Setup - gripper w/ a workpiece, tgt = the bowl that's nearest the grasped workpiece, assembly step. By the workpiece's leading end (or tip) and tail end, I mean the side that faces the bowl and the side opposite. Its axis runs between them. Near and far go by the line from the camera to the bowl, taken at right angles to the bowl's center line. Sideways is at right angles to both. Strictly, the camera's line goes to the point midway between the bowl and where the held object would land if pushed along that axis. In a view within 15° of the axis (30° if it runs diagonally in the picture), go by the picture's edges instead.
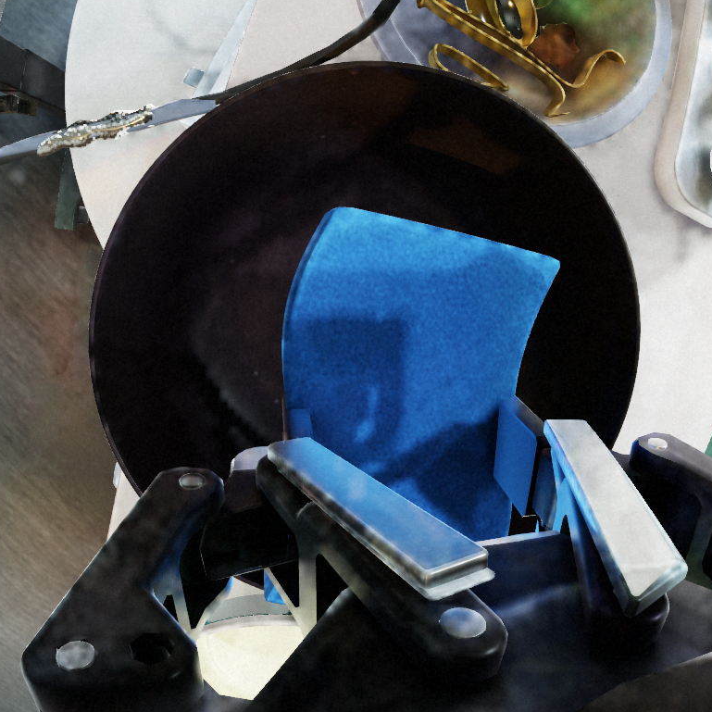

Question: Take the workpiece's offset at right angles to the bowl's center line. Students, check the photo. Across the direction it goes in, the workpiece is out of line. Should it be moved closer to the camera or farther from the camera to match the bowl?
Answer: Closer
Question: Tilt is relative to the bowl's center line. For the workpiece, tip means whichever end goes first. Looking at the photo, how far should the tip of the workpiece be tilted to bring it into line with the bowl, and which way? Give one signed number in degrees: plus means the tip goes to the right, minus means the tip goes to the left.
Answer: 3°
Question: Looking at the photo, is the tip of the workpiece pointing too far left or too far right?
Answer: It's pointing too far left.
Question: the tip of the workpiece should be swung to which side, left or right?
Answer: right
